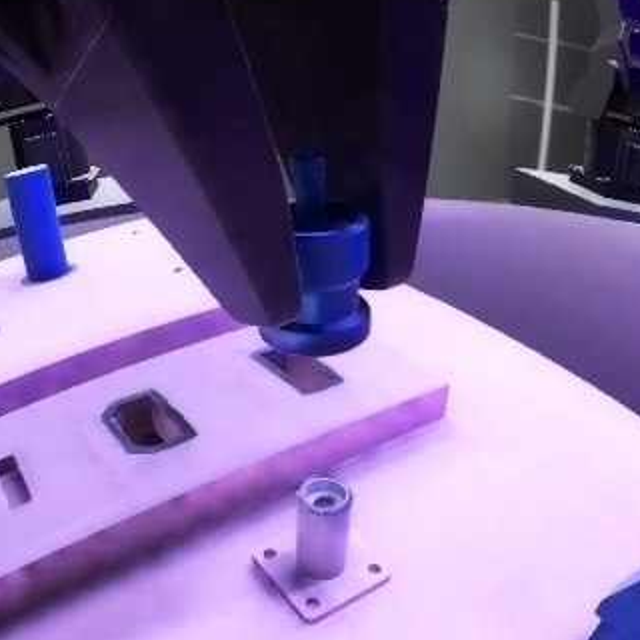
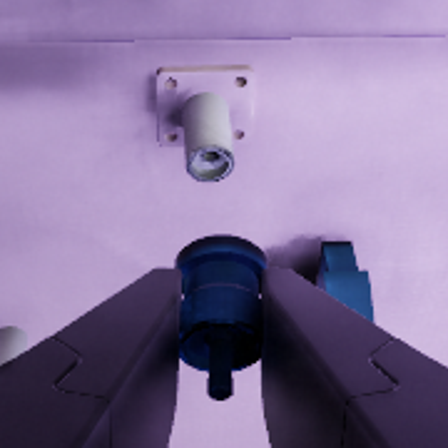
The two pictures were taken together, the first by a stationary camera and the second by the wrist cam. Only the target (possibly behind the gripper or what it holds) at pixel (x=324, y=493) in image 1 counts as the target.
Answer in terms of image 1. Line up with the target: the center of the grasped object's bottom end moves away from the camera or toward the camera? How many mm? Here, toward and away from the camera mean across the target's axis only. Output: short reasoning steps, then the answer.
Image 1: leading end at [314, 329], target at [324, 493]
Image 2: leading end at [221, 263], target at [210, 165]
Let g be the gap along the axis, d the offset away from image 1's camera, and s the offset to the right in image 1
s ≈ -1.9 mm
In image 1 it looks 20.2 mm out along the axis: 0.74 g + 0.67 d + 0.01 s = 20.2
In image 2 it looks 14.4 mm out along the axis: 0.68 g - 0.55 d + 0.49 s = 14.4
Solving: g = 24.8 mm, d = 2.8 mm
Answer: 2.8 mm toward
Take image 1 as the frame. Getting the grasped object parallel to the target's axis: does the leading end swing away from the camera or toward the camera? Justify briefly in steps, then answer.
Leading end at [314, 329]
20 mm back along its center line: [308, 173]
If it were straight, that would be at [313, 169]
The difference has a component of 2.7 px toward the camera
At about 1.49 px/mm, that's 2.7 / 1.49 = 1.8 mm
Its tail end leans asin(1.8 / 20) = 5° that way, so its leading end points away from the camera
Answer: toward
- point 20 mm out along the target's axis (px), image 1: [329, 373]
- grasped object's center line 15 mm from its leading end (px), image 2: [220, 350]
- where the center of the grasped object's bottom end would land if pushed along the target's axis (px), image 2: [211, 151]
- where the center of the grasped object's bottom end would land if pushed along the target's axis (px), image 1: [312, 481]
